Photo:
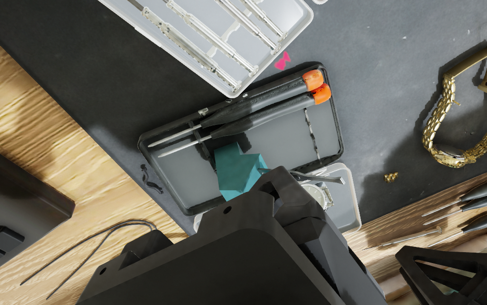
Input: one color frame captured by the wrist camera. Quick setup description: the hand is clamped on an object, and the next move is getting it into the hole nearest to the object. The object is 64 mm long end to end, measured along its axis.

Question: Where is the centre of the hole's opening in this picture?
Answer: [262, 167]
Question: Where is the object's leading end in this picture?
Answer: [260, 172]
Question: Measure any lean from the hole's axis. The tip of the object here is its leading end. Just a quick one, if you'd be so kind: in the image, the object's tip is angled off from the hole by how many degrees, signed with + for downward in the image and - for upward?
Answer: -4°
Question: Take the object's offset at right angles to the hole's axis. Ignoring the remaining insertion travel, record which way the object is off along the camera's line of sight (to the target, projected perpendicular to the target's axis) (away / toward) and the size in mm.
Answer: Toward, 5.5 mm
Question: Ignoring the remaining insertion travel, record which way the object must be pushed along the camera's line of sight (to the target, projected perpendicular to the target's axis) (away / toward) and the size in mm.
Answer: Away, 5.5 mm
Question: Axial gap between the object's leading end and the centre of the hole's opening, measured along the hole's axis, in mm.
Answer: 1.4 mm
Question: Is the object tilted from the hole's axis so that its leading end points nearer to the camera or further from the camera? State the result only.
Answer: further
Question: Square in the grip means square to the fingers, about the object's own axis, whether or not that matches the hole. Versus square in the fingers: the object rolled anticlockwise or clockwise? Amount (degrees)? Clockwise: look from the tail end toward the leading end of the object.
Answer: Can't tell exactly from this view: somewhere between 32 degrees clockwise and 8 degrees anticlockwise. A closer look or another angle would help.
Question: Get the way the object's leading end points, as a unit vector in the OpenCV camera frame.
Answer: [-0.52, -0.01, 0.85]
